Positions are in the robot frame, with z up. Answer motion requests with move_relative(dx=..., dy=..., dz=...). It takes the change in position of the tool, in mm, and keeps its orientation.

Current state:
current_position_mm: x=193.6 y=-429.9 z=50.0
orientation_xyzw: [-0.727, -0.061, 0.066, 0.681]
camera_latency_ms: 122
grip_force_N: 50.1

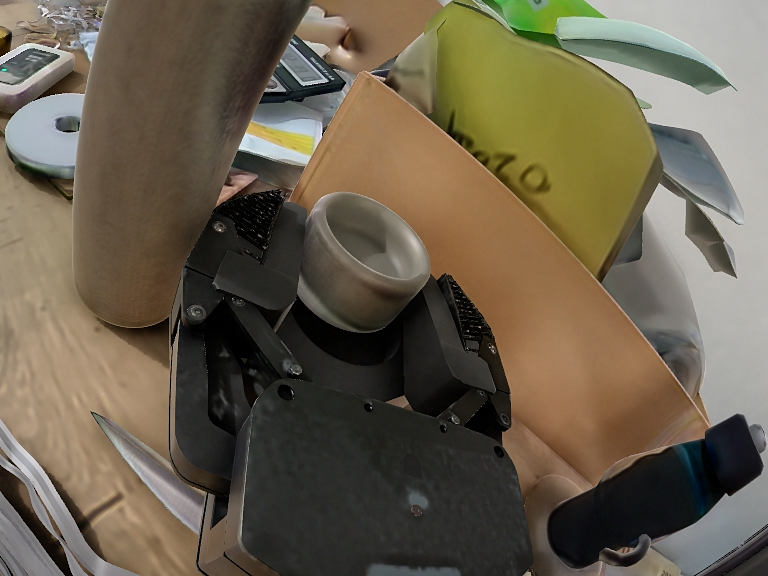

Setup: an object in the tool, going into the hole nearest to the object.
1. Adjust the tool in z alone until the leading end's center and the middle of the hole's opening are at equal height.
move_relative(dx=0.0, dy=0.0, dz=-0.8)
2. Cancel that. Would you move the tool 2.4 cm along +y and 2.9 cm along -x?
move_relative(dx=-29.0, dy=24.0, dz=0.0)
